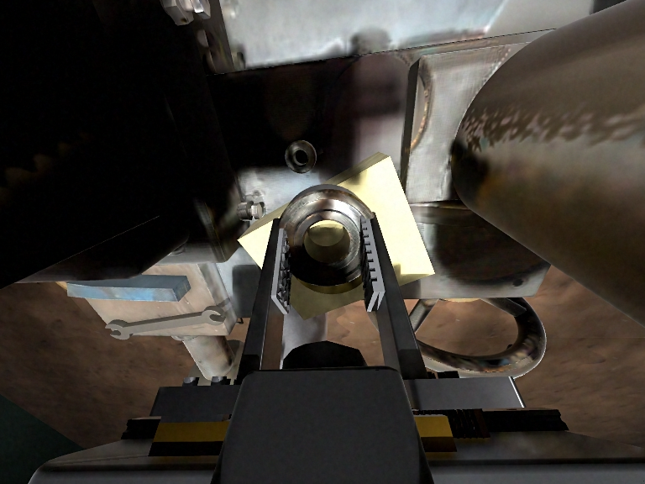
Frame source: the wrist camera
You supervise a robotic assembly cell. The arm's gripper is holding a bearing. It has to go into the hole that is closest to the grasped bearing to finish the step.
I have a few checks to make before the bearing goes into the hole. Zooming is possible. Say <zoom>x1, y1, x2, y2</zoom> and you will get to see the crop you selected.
<zoom>230, 60, 530, 360</zoom>
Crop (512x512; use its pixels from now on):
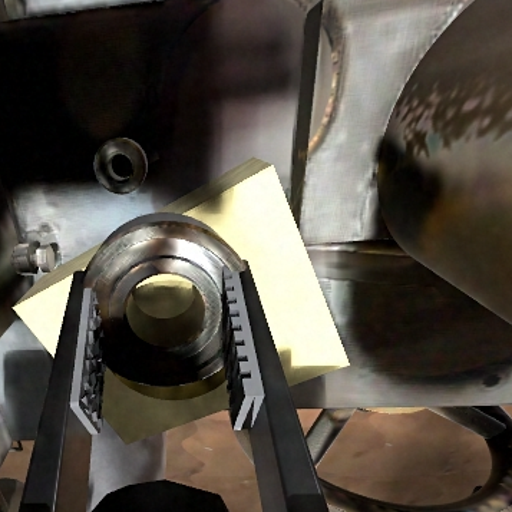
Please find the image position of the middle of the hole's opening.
(171, 346)
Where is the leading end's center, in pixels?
(163, 288)
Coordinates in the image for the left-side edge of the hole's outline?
(100, 341)
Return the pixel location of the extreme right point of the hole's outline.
(242, 351)
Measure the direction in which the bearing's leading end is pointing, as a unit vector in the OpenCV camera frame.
[-0.01, -0.37, 0.93]
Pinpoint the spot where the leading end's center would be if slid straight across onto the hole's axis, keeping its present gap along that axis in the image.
(170, 350)
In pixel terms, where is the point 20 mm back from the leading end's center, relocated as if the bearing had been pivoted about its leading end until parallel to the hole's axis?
(160, 317)
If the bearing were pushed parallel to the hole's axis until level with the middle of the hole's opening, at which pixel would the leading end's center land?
(164, 284)
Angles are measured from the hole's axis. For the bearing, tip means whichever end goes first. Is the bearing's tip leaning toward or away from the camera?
It's leaning away from the camera.
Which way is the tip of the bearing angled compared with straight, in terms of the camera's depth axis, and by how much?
Away from the camera, 6°
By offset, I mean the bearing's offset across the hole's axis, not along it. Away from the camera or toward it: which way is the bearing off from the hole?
toward
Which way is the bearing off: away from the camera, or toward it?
toward
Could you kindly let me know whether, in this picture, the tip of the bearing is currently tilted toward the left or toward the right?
The tip is tilted toward the left.
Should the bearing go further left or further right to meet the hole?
right
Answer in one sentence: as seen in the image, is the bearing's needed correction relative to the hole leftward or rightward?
Its needed correction is rightward.
